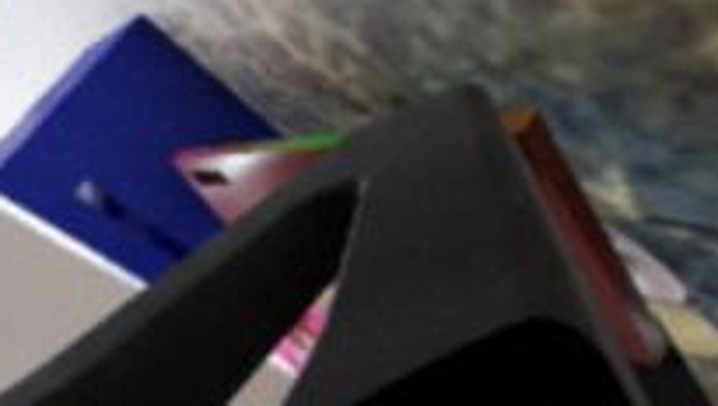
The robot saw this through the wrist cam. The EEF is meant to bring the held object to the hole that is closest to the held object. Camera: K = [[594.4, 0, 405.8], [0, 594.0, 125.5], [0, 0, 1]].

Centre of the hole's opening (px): (137, 224)
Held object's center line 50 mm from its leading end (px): (388, 229)
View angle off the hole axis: 17°
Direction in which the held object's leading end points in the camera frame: [-0.63, 0.07, 0.77]
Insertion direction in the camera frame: [-0.65, 0.06, 0.75]
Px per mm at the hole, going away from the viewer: 4.6
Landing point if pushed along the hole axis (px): (164, 205)
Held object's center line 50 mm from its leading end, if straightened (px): (396, 231)
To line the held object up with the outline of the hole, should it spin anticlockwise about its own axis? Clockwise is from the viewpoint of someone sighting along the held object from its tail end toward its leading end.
Yes
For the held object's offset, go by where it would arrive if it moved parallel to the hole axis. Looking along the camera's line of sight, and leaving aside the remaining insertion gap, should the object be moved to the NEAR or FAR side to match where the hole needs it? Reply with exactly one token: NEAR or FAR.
NEAR
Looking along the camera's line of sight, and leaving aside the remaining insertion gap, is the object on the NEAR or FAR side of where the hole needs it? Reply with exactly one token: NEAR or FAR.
FAR
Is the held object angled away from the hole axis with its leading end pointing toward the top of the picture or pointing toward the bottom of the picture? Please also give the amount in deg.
0°
